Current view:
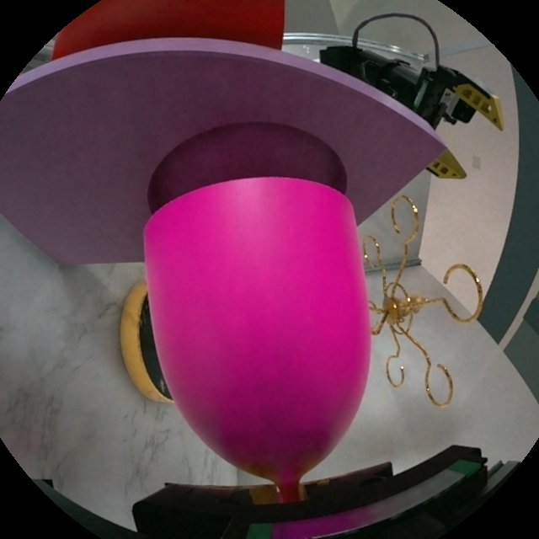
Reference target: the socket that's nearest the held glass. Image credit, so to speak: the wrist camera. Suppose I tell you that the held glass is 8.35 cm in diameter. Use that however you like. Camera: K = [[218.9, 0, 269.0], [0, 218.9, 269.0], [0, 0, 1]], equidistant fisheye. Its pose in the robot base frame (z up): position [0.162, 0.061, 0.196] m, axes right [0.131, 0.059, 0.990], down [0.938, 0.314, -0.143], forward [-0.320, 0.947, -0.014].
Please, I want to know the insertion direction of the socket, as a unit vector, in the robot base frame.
[-1.00, 0.00, 0.00]

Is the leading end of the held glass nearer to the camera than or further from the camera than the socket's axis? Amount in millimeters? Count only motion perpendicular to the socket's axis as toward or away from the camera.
0.5 mm further

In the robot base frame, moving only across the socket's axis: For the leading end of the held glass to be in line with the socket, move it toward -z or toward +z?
+z

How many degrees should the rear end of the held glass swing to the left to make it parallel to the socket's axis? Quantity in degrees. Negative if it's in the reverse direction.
1

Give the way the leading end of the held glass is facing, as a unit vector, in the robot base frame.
[-0.99, -0.15, -0.01]

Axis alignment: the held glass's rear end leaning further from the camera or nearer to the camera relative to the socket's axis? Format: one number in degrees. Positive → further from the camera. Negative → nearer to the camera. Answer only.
9

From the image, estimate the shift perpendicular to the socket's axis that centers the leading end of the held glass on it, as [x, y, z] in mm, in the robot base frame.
[0.0, -0.4, 1.0]

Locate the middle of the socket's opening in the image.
[249, 207]

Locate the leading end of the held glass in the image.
[249, 235]

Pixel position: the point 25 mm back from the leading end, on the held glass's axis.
[258, 297]

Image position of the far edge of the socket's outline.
[253, 248]

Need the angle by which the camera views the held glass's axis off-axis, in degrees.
71

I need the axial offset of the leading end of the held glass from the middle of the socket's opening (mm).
13.9

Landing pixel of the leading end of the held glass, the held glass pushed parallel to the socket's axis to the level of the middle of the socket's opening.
[247, 207]

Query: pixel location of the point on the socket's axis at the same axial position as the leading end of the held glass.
[252, 234]
